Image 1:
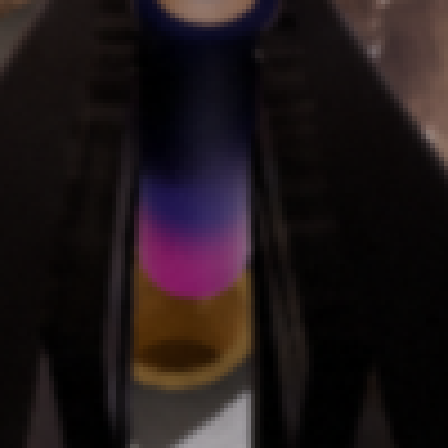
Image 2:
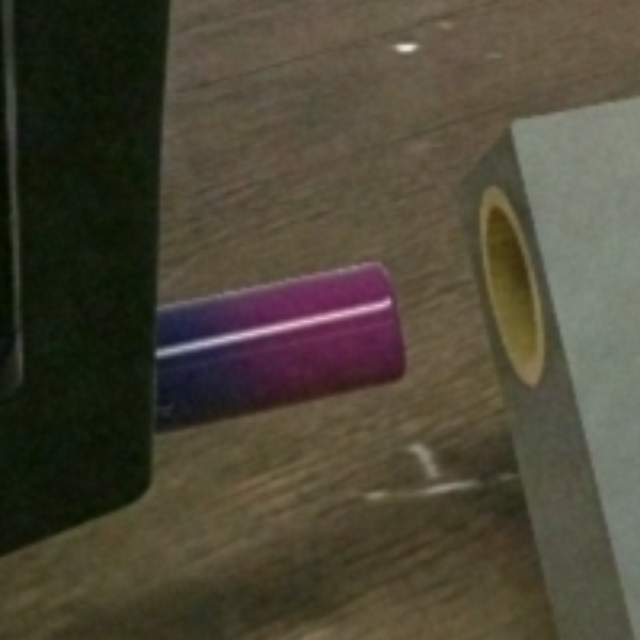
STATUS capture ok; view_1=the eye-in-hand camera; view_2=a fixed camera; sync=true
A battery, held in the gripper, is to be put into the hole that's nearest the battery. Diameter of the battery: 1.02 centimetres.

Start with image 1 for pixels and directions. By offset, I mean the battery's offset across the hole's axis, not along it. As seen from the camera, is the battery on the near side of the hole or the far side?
far
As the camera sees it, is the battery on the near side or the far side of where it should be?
the far side
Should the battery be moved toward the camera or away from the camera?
toward the camera
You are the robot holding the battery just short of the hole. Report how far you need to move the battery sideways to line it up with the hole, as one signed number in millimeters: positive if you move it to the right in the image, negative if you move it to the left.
-2 mm
